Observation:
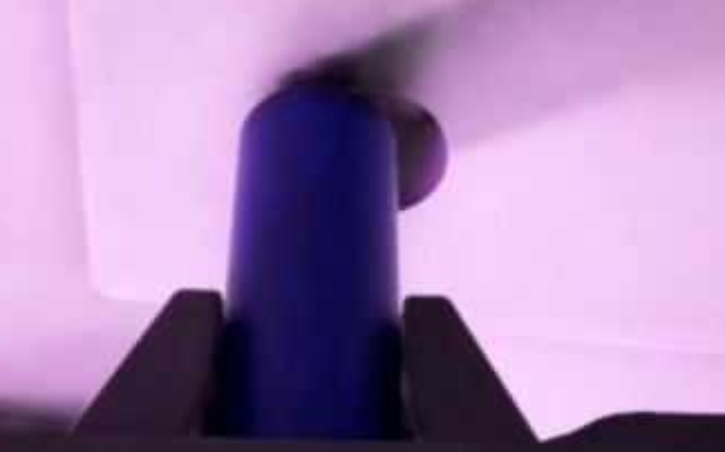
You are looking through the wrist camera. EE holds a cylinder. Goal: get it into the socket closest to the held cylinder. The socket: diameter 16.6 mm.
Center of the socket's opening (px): [367, 153]
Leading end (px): [317, 144]
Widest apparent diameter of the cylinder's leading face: 157 px
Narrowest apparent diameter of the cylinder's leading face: 123 px
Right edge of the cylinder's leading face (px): [395, 153]
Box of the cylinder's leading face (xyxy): [238, 80, 395, 204]
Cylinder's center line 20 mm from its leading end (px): [311, 275]
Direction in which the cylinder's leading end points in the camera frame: [0.01, -0.62, 0.79]
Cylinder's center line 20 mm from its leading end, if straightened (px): [293, 275]
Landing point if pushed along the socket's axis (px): [319, 131]

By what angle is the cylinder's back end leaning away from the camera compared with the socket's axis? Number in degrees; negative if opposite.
-1

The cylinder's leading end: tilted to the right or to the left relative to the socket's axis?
Left

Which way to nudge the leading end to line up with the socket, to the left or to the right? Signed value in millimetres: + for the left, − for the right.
-5.2

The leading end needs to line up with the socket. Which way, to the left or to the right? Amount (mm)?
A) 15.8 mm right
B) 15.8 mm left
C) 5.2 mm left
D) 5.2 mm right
D

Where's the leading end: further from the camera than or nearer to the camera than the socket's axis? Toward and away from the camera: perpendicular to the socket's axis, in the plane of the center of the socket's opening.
Nearer

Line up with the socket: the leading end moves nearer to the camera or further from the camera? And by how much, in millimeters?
Further, 1.7 mm
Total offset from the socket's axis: 5.5 mm
